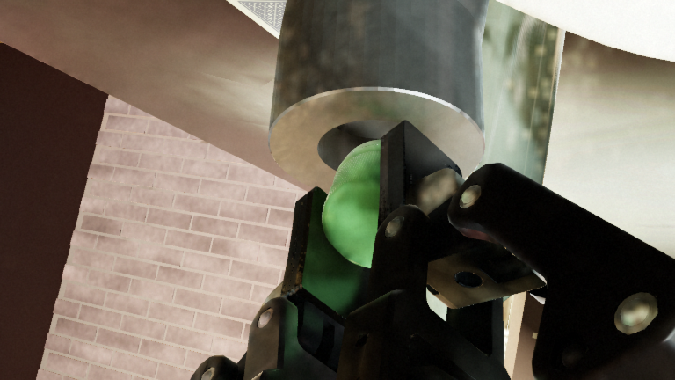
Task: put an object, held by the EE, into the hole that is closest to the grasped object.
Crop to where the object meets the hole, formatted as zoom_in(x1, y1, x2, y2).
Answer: zoom_in(270, 90, 520, 340)
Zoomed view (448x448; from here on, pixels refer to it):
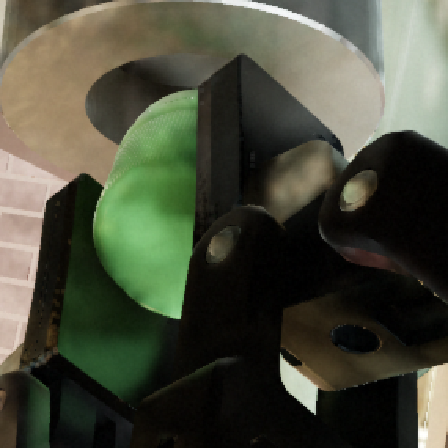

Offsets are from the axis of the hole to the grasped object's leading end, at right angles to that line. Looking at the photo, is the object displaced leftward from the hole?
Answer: No

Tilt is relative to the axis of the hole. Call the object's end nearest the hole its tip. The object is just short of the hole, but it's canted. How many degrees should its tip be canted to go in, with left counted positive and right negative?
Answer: +8°

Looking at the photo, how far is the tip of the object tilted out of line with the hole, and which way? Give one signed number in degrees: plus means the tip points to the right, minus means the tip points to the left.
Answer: 8°

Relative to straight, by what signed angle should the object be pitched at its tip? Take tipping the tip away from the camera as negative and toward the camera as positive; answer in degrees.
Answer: +34°

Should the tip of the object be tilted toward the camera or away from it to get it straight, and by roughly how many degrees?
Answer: Toward the camera, 34°
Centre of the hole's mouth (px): [188, 110]
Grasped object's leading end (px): [208, 166]
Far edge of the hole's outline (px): [187, 161]
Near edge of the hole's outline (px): [190, 53]
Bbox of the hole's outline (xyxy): [85, 54, 293, 160]
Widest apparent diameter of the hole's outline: 208 px
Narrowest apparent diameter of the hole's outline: 107 px
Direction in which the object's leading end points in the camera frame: [0.20, -0.47, 0.86]
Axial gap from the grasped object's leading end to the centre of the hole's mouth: 9.1 mm
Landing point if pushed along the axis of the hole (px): [210, 112]
